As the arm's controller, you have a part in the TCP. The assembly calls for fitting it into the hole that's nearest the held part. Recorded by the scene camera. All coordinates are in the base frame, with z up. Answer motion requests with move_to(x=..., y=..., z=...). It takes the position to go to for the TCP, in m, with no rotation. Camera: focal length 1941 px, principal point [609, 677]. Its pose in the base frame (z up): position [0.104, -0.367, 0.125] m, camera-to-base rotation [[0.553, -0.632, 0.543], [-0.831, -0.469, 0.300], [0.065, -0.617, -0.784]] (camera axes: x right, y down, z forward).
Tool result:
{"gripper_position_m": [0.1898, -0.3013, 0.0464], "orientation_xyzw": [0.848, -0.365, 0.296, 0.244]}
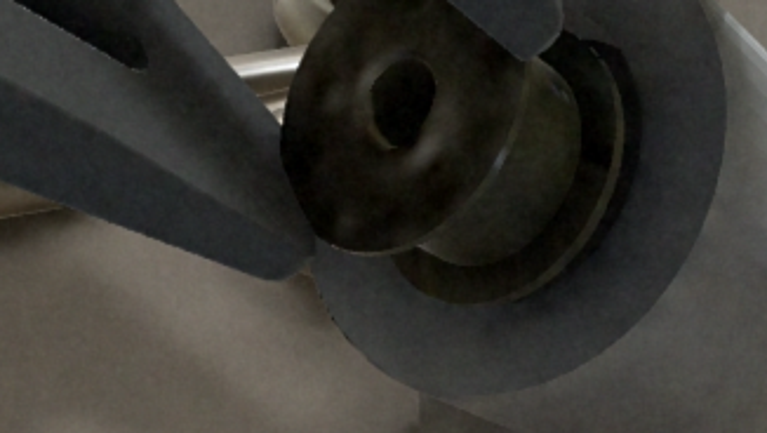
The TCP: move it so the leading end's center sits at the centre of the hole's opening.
move_to(x=0.1926, y=-0.2994, z=0.0451)

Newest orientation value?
[0.848, -0.365, 0.296, 0.244]
